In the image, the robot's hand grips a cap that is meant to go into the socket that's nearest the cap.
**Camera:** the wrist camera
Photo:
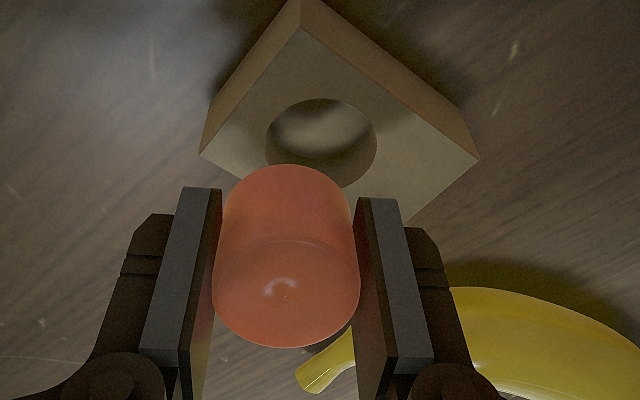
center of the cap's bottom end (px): (287, 220)
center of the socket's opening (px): (320, 148)
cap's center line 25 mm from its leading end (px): (285, 296)
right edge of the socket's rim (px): (376, 147)
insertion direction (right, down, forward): [-0.03, -0.64, 0.77]
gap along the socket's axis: 26.0 mm
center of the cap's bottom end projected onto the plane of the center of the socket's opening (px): (289, 150)

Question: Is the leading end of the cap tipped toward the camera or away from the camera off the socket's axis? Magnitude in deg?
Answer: away, 10°

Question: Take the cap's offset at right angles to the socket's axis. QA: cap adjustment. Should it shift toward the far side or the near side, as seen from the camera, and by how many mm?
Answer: Near side, 0.6 mm

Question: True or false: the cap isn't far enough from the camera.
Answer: False
